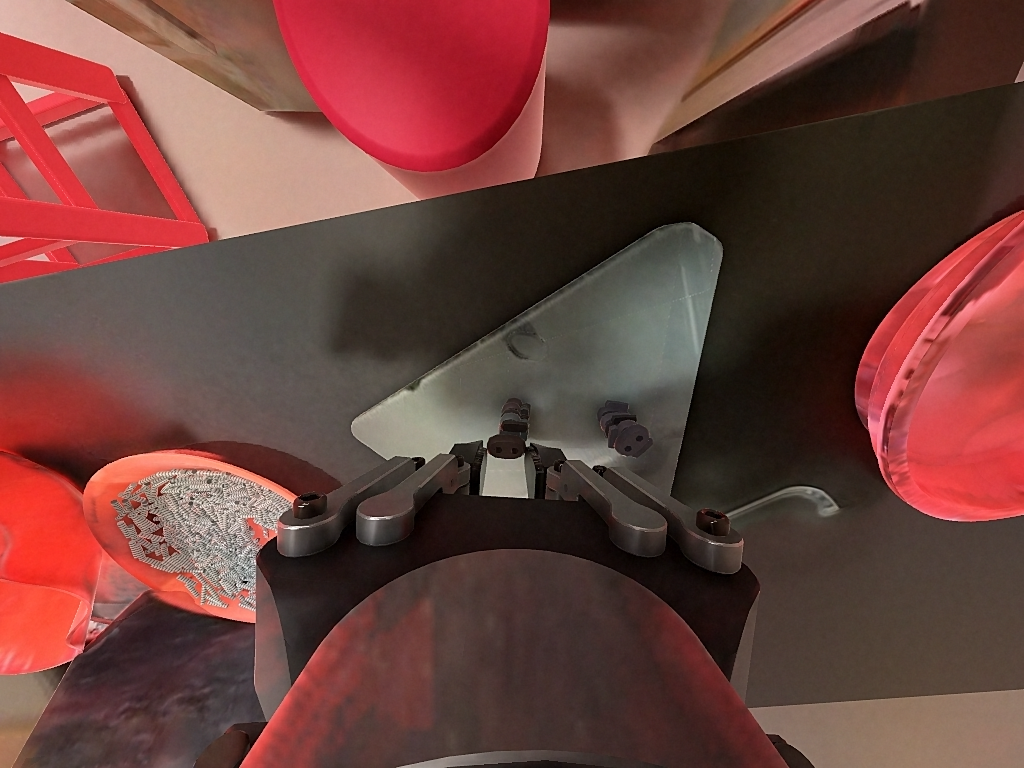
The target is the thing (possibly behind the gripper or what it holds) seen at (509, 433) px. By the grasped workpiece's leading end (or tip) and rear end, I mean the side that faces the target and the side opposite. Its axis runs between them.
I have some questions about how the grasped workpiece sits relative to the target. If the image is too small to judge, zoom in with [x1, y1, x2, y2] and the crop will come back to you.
[460, 380, 560, 480]
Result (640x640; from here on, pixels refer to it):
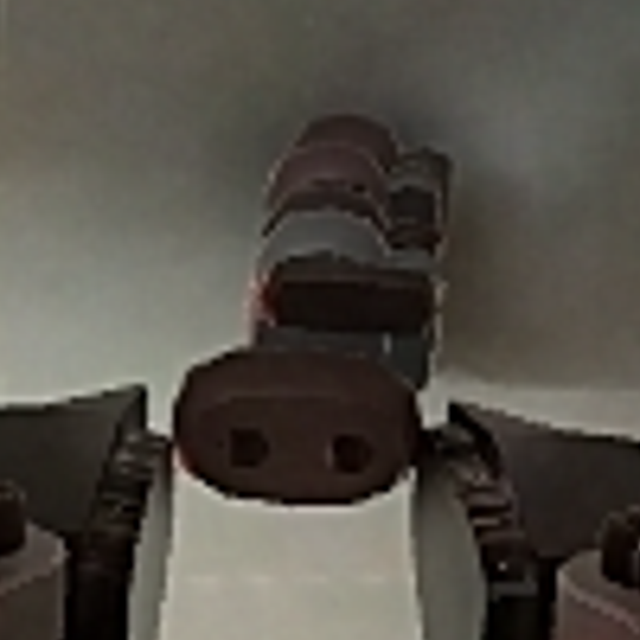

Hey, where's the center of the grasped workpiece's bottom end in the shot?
(297, 400)

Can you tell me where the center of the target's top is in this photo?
(319, 339)

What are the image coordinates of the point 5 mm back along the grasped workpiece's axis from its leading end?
(297, 435)

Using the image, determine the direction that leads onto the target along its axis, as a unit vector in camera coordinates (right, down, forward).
[0.01, -0.40, 0.91]

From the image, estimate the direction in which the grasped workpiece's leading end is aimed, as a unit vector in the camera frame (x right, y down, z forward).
[-0.01, -0.44, 0.90]

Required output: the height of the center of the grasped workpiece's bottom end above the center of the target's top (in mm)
10

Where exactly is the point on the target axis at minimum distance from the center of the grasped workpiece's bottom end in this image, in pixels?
(318, 398)

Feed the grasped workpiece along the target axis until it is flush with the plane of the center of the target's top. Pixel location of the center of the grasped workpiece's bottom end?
(299, 341)
